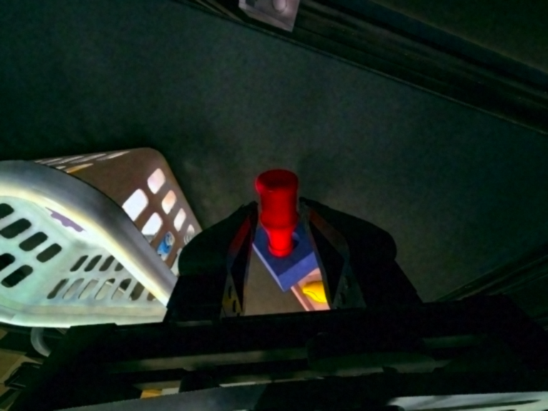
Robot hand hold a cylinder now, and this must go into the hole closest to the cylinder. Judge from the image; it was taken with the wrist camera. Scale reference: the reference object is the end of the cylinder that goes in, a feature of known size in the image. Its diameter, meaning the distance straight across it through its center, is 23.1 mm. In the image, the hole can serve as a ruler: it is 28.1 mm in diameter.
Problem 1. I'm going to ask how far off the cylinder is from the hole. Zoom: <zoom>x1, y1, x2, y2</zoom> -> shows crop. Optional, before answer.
<zoom>230, 150, 370, 290</zoom>
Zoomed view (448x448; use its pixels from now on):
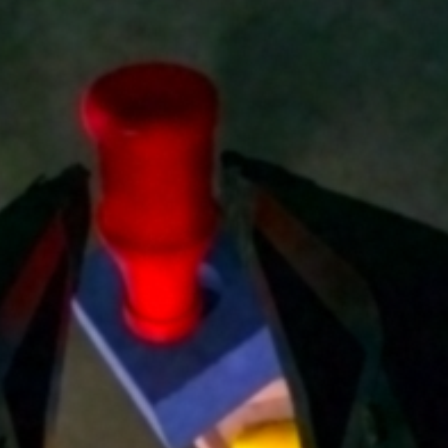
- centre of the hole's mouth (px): (180, 291)
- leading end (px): (163, 312)
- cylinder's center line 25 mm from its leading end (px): (159, 251)
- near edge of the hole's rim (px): (192, 323)
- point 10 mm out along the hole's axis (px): (173, 270)
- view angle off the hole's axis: 43°
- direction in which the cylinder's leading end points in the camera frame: [0.06, 0.80, 0.60]
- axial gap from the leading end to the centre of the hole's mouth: 9 mm
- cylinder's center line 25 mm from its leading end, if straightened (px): (141, 254)
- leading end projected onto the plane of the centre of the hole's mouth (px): (169, 330)
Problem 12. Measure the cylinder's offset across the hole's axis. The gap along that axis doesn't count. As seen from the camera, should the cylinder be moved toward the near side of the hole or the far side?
far
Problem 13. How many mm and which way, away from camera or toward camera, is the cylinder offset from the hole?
14 mm toward the camera.
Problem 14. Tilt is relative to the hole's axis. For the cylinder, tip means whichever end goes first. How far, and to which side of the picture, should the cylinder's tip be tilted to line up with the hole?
11° to the right
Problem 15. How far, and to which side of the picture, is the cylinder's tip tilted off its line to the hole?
11° to the left
